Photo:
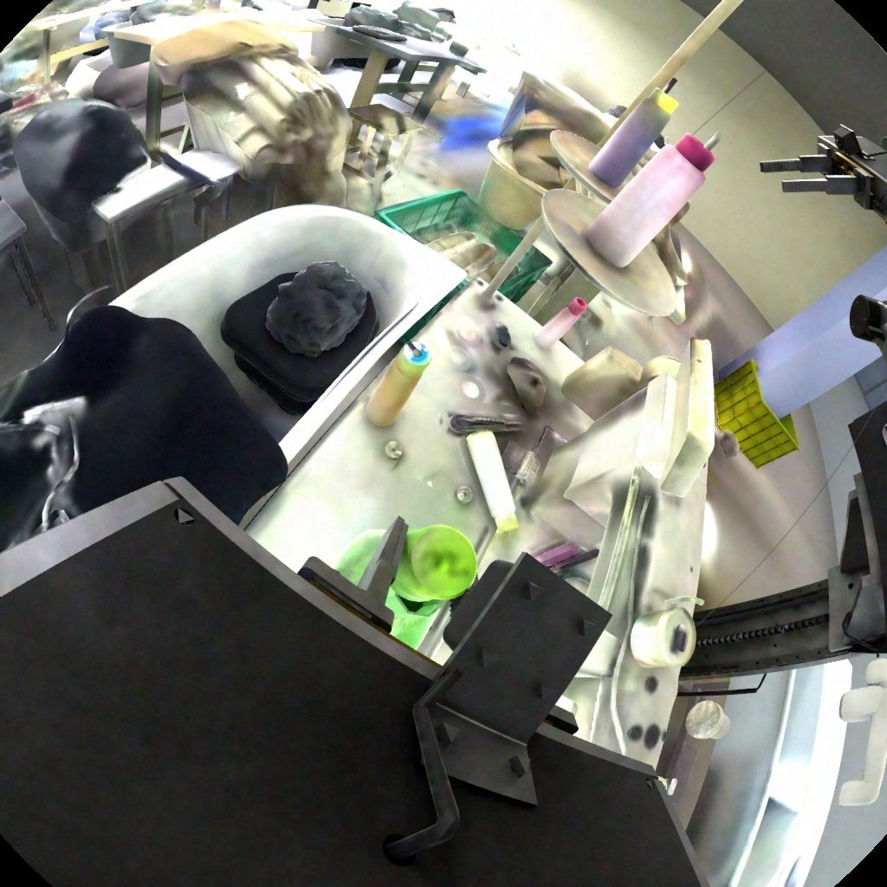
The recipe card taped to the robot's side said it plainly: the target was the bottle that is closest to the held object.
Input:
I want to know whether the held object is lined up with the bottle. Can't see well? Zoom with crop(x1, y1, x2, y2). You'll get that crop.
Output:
crop(330, 490, 490, 650)
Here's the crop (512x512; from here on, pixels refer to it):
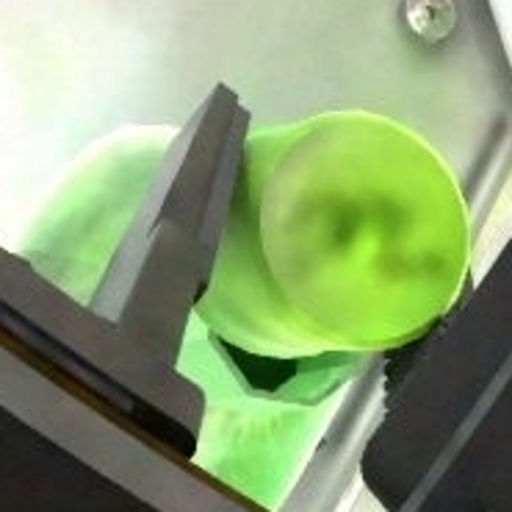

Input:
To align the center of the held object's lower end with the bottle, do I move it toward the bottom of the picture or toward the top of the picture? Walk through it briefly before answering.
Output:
Leading end at (278, 241), bottle at (293, 319)
Gap along the axis ≈ 14.7 mm
Pushed straight on, it lands at (248, 254)
Its miss has a component of 75.7 px toward the top of the picture
Scale that way ≈ 5.9 px/mm
Offset = 75.7 / 5.9 = 12.8 mm
So: Down

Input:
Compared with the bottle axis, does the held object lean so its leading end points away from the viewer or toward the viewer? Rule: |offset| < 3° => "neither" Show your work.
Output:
If it were straight, the held object would be seen about 23° from end-on
It's seen about 22° from end-on
Its tail end leans 23 - 22 = 1° toward the viewer, so its leading end points away from the viewer
So: neither

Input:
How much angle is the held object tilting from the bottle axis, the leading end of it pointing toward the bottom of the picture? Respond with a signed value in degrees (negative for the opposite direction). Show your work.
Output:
Leading end at (278, 241)
30 mm back along its center line: (354, 213)
If it were straight, that would be at (356, 208)
The difference has a component of 4.2 px toward the bottom of the picture
At about 7.24 px/mm, that's 4.2 / 7.24 = 0.6 mm
Its tail end leans asin(0.6 / 30) = 1° that way, so its leading end points toward the top of the picture
So: -1

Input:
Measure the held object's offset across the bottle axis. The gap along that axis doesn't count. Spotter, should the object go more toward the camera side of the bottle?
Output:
No

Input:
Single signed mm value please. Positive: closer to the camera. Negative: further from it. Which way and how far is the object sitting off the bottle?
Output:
3.9

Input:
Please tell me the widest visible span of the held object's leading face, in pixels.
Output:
234 px

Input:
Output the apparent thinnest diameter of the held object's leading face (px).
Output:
214 px

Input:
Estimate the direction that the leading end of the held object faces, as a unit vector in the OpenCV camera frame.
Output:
[-0.40, 0.39, 0.83]
